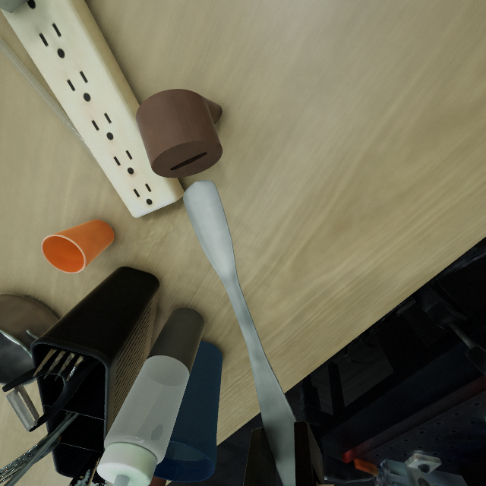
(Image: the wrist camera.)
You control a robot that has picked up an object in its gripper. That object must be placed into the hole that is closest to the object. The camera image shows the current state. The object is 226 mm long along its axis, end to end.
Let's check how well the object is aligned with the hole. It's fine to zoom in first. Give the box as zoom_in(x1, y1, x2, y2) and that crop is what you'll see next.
zoom_in(100, 100, 290, 290)
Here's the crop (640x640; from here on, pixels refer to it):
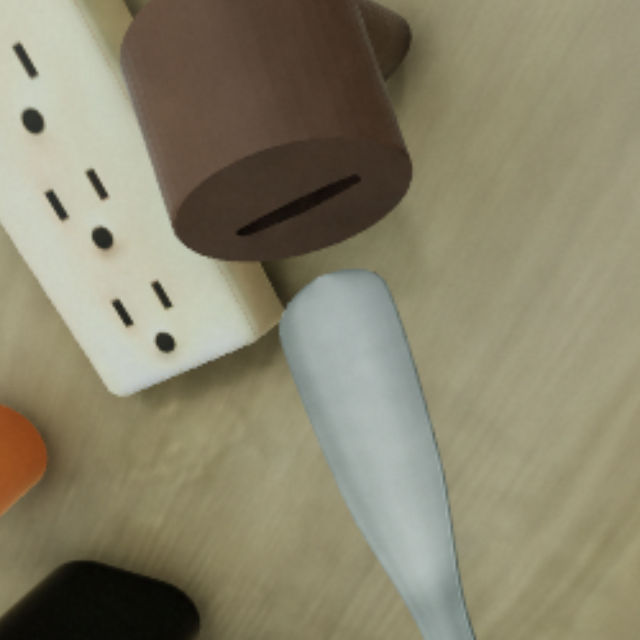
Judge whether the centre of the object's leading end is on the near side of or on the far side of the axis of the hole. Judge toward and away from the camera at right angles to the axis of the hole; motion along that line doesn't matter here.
near side
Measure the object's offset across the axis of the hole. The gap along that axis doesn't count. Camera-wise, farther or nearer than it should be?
Nearer
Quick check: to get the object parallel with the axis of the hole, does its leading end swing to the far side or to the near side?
near side
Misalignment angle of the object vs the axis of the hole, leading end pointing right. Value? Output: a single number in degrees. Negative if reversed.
-0.9
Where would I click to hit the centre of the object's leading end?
[321, 277]
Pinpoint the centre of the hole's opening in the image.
[298, 207]
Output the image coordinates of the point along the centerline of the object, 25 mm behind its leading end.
[367, 407]
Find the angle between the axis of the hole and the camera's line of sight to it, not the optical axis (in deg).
64.9°
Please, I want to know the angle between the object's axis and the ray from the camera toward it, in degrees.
67.6°
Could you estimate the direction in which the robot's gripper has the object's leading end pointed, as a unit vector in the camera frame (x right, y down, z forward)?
[-0.34, -0.94, 0.08]
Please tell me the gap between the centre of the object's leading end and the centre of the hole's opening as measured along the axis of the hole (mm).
15.4 mm
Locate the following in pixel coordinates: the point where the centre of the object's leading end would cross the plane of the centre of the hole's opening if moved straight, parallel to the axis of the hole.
[294, 197]
